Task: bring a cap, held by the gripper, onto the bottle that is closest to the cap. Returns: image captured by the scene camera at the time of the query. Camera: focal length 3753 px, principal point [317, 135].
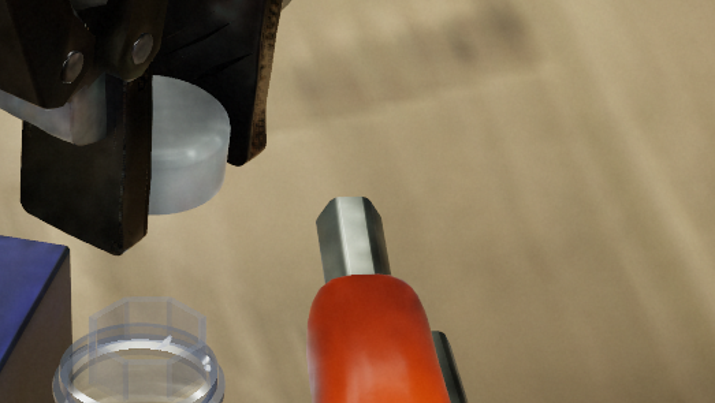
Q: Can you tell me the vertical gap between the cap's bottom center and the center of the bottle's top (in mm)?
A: 33 mm
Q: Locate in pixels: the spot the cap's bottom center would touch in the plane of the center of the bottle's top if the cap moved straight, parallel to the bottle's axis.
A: [146, 330]
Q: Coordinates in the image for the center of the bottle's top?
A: [148, 330]
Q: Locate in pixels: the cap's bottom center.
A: [146, 169]
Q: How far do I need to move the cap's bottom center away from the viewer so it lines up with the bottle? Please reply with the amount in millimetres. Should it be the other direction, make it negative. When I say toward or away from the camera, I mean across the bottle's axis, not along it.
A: 0
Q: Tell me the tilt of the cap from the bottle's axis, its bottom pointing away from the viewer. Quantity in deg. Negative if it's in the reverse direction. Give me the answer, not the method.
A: 2.7
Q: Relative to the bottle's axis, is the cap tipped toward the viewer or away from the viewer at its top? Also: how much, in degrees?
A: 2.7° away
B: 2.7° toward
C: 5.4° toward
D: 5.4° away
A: B
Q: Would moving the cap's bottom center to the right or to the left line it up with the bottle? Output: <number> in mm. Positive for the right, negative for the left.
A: 0
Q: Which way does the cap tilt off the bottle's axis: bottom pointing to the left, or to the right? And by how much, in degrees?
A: Left, 2.6°
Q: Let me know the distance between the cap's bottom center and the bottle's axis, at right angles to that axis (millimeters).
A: 0 mm
